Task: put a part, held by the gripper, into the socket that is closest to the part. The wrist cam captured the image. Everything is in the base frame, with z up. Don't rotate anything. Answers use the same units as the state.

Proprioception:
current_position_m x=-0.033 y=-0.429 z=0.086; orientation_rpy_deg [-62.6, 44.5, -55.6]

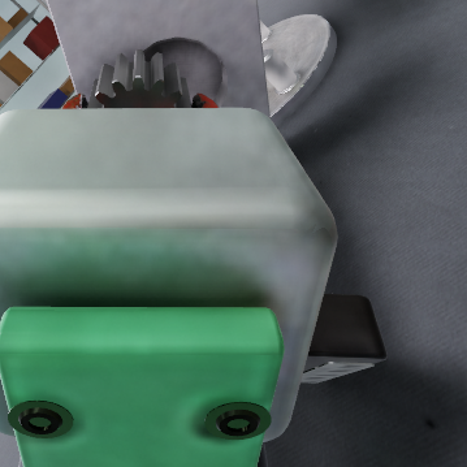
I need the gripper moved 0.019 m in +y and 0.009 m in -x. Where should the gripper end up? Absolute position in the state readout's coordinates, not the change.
x=-0.042 y=-0.410 z=0.086
